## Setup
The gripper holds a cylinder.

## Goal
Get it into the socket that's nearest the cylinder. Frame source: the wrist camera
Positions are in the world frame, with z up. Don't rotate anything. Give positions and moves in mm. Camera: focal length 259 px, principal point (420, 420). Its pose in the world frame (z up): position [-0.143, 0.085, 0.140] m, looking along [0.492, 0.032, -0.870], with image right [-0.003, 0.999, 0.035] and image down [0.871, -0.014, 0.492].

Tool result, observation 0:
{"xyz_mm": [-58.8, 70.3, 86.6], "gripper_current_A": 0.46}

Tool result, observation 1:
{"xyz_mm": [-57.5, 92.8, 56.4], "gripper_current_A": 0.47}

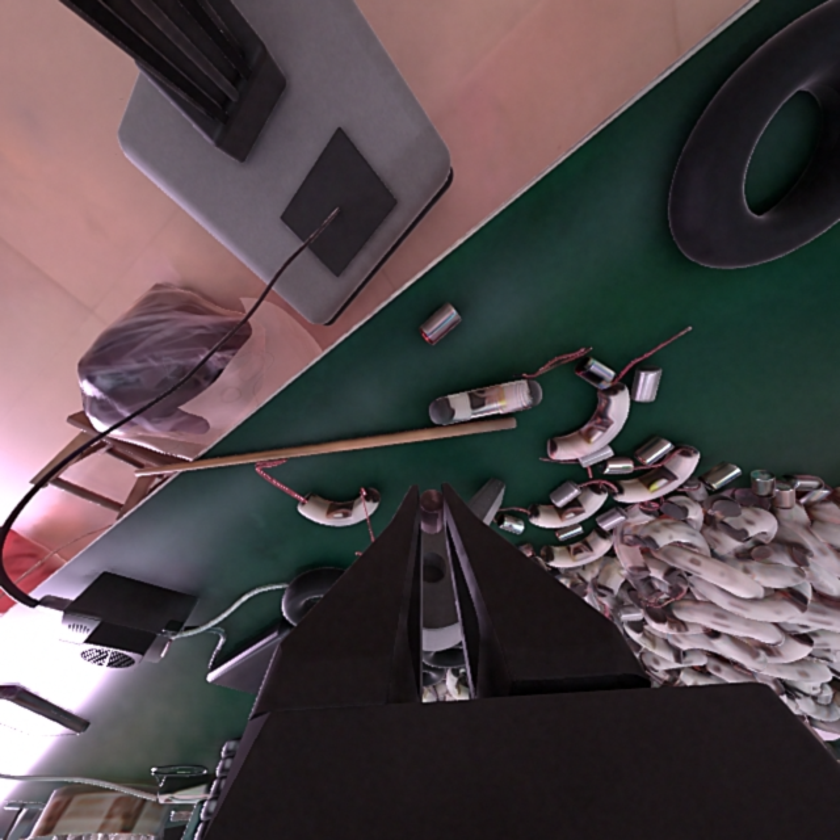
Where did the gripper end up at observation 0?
[-58.8, 70.3, 86.6]
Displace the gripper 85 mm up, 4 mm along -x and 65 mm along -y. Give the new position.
[-61.5, 27.8, 141.4]
